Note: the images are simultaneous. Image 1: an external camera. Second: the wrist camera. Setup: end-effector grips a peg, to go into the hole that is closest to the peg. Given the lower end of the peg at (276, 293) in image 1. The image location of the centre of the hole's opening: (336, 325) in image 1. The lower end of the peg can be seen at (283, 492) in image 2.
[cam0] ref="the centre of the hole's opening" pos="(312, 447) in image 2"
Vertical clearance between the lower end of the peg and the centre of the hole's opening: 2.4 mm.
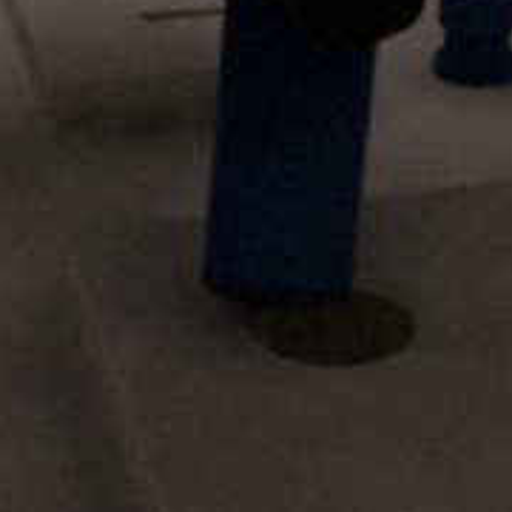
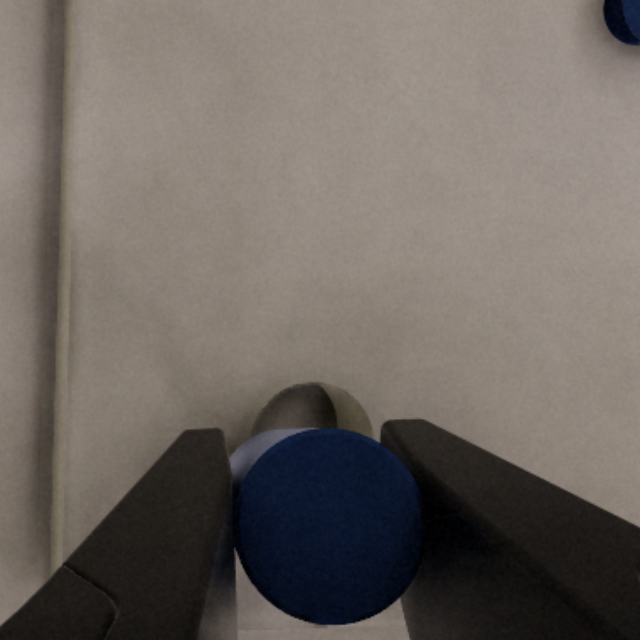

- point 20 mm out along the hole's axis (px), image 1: (335, 149)
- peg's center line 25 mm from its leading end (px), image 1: (298, 57)
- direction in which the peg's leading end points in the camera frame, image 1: [-0.11, 0.97, 0.20]
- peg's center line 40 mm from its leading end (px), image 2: (318, 517)
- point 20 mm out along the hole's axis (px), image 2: (371, 481)
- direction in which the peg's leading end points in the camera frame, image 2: [0.03, 0.14, 0.99]
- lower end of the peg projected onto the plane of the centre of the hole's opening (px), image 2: (277, 488)
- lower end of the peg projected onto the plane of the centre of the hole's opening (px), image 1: (276, 313)
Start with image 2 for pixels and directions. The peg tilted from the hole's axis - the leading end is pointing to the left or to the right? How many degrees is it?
right, 13°
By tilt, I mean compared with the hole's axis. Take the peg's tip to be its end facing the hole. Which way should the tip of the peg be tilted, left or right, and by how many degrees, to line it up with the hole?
Left, 13 degrees
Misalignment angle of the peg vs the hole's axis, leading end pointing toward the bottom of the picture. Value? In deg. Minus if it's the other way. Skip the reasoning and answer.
10
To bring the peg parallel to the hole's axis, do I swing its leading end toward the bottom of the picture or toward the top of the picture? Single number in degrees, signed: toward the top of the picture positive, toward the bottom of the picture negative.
10
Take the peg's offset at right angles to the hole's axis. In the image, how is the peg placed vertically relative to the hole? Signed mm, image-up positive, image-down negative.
-5.1 mm
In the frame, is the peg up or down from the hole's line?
It's down from the line in the frame.
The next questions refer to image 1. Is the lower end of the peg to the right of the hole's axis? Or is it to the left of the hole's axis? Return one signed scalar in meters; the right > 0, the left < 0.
-0.0063
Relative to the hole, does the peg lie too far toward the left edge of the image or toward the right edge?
It lies too far toward the left edge.
